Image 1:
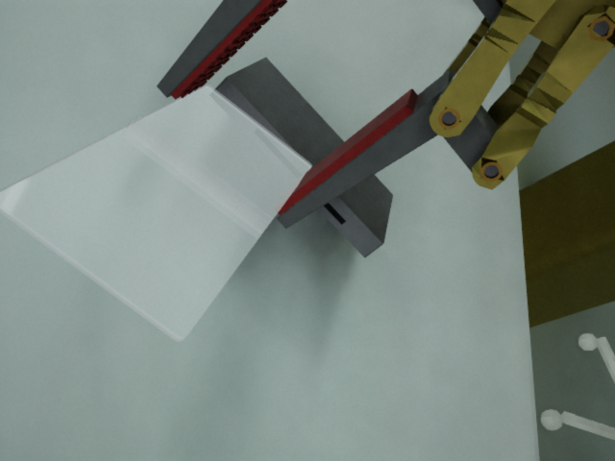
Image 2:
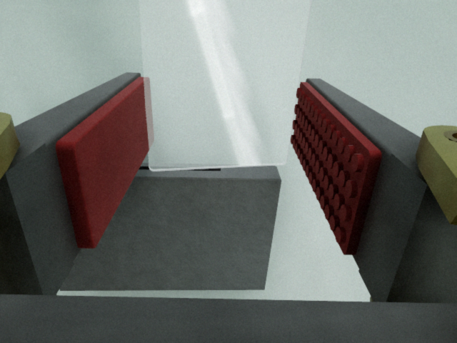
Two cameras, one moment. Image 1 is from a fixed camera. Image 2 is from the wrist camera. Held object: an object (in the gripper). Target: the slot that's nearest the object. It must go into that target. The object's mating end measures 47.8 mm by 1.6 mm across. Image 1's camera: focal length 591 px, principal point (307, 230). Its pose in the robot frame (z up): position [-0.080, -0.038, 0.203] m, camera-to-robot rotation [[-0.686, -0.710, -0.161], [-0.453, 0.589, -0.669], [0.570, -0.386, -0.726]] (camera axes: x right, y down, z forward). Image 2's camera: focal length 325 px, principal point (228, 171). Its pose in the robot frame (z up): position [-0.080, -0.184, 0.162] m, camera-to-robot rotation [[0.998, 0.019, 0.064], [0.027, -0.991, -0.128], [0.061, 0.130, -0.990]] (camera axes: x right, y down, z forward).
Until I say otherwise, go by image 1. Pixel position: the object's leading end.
(259, 126)

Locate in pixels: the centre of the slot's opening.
(300, 177)

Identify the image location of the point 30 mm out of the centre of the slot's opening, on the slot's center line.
(282, 205)

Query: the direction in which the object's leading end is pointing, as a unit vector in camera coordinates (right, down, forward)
[0.24, -0.42, 0.88]

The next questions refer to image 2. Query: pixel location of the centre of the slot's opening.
(151, 168)

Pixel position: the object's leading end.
(220, 167)

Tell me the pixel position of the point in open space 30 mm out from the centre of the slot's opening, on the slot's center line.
(144, 82)

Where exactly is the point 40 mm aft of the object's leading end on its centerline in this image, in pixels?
(227, 42)

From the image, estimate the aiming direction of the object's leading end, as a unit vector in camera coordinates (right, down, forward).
[-0.06, 0.89, 0.45]

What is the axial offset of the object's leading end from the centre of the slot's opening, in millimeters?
2.9 mm

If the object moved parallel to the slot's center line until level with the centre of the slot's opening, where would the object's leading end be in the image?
(220, 174)

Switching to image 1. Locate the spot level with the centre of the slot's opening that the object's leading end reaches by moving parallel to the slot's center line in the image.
(262, 124)

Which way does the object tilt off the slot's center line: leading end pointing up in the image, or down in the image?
up

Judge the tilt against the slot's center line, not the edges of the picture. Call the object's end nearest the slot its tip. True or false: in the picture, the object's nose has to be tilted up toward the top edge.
False

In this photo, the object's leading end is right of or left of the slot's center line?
left

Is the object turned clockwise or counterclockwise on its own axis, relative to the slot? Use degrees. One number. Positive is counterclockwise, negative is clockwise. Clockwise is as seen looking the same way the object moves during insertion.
10

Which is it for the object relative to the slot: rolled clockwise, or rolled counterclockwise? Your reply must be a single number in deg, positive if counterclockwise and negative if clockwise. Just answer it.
10

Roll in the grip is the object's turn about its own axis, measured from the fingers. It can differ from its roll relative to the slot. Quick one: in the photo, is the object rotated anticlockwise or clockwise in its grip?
It's rotated anticlockwise in its grip.

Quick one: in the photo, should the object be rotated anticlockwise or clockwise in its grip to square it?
It should be rotated clockwise in its grip.

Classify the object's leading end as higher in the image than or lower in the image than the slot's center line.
higher

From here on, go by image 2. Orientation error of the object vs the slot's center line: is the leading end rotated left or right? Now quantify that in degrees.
left, 1 degree

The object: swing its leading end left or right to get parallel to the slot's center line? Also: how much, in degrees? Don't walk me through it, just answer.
right, 1 degree
